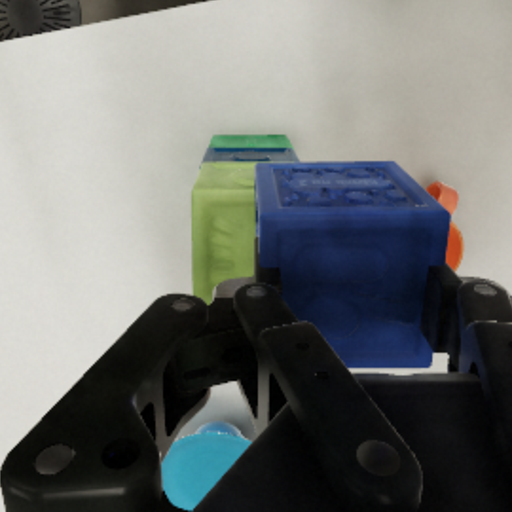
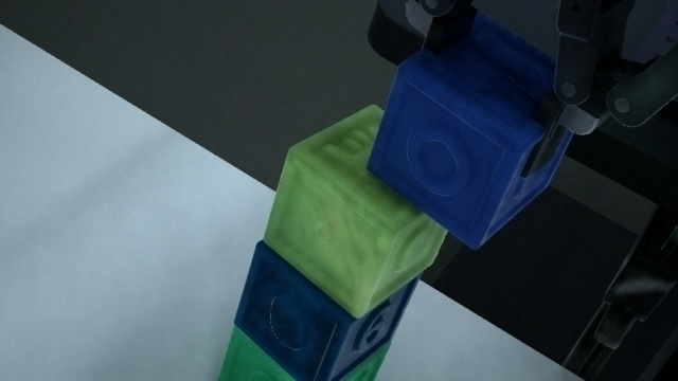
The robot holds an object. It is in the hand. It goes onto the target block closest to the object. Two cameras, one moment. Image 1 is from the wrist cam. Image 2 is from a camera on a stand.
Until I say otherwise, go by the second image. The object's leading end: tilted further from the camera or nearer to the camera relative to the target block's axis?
Further

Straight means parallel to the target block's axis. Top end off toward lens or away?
toward

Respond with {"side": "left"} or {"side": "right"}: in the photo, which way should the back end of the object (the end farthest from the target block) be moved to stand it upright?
{"side": "right"}

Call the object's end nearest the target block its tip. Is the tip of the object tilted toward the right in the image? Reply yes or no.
yes

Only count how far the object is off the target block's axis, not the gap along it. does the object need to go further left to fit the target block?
yes

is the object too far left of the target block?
no
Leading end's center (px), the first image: (322, 224)
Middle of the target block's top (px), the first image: (256, 252)
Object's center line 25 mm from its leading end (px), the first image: (333, 253)
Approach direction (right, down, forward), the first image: [0.02, -0.27, 0.96]
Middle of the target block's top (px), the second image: (383, 160)
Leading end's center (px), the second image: (457, 179)
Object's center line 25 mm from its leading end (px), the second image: (476, 132)
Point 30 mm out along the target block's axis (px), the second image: (406, 101)
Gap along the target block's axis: 3 mm
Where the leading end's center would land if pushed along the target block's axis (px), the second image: (454, 185)
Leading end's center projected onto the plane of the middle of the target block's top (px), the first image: (321, 221)

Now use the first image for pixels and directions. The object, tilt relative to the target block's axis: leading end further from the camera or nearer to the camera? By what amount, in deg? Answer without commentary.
4° nearer
